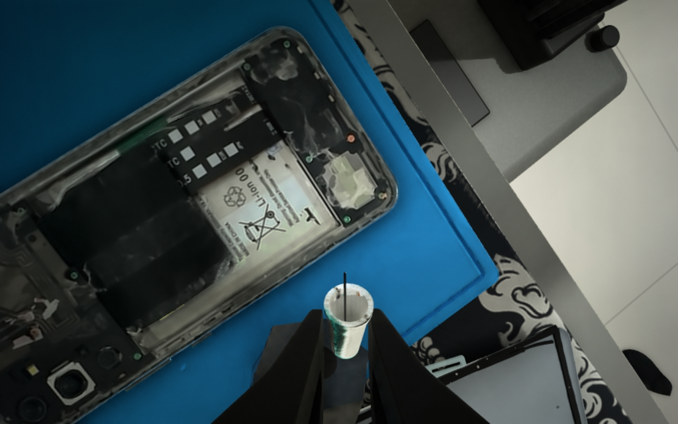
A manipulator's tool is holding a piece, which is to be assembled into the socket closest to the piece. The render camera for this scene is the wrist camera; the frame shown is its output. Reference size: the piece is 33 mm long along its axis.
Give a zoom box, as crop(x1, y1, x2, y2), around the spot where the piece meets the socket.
crop(250, 180, 460, 390)
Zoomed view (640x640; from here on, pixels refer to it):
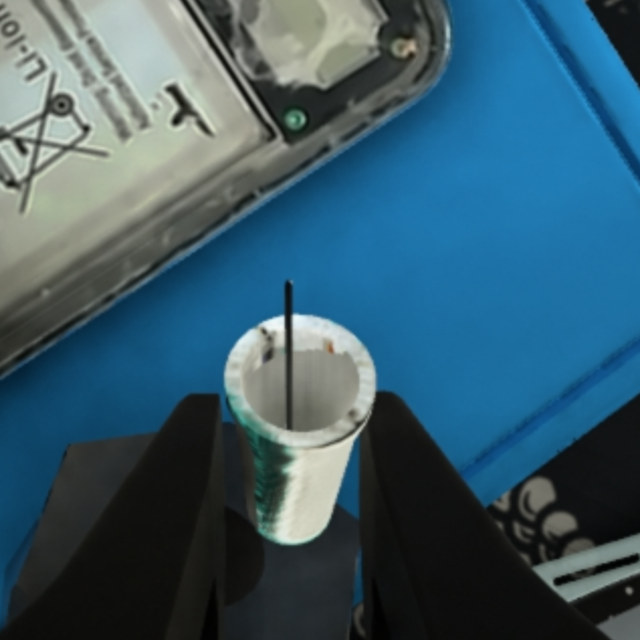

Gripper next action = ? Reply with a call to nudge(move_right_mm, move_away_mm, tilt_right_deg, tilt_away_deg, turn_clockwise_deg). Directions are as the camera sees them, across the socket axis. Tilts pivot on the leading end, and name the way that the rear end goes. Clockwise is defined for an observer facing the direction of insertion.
nudge(-6.8, -1.6, 7, 17, 0)

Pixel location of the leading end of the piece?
[289, 507]

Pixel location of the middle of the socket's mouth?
[197, 550]

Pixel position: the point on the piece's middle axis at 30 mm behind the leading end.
[303, 315]

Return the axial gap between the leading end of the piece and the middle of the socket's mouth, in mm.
7 mm

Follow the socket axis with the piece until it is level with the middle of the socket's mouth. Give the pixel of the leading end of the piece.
[273, 559]

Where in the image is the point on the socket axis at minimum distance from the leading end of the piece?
[211, 498]
